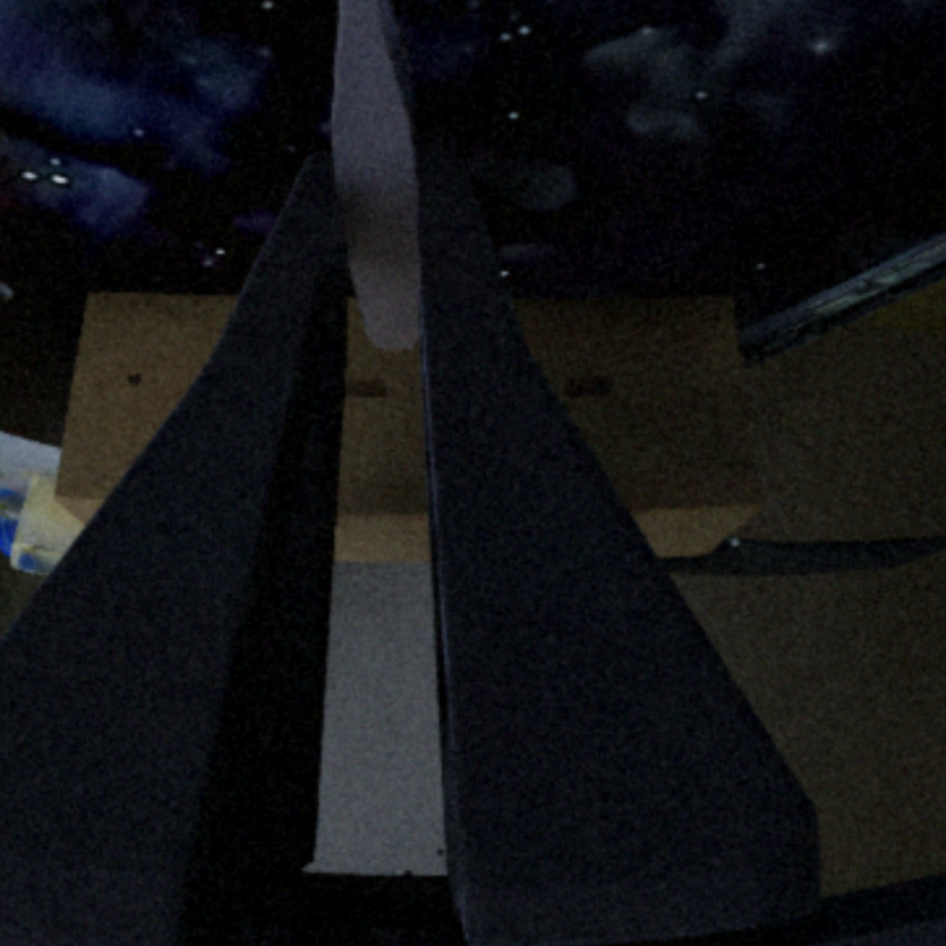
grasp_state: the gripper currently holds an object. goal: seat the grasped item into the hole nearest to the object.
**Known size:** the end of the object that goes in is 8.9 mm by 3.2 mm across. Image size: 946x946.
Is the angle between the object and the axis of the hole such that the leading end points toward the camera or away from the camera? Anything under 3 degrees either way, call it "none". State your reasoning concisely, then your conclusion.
If it were straight, the object would be seen about 24° from end-on
It's seen about 19° from end-on
Its rear end leans 24 - 19 = 5° toward the camera, so its leading end points away from the camera
Final answer: Away

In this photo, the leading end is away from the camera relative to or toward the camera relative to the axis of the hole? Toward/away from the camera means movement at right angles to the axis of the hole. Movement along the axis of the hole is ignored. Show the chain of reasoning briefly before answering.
Leading end at (394, 342), hole at (359, 387)
Gap along the axis ≈ 24.6 mm
Pushed straight in, it lands at (397, 399)
Its miss has a component of 15.6 px toward the camera
Scale that way ≈ 5.22 px/mm
Offset = 15.6 / 5.22 = 3.0 mm
Final answer: Toward

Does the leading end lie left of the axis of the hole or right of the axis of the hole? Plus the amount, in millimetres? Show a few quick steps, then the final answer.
Leading end at (394, 342), hole at (359, 387)
Gap along the axis ≈ 24.6 mm
Pushed straight in, it lands at (397, 399)
Its miss has a component of 37.0 px right
Scale that way ≈ 5.67 px/mm
Offset = 37.0 / 5.67 = 6.5 mm
Final answer: 6.5 mm right

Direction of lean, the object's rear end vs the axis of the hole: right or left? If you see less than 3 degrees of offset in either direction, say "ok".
ok

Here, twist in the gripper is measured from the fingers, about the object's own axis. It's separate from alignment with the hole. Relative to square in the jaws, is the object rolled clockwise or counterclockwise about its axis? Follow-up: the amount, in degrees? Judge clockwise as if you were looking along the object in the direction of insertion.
0 degrees

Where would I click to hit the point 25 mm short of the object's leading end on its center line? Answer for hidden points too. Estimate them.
(388, 281)

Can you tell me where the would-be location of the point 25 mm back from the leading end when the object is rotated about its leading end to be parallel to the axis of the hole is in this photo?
(391, 264)

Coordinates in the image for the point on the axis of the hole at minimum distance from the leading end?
(351, 328)

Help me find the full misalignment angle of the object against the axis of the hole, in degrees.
6
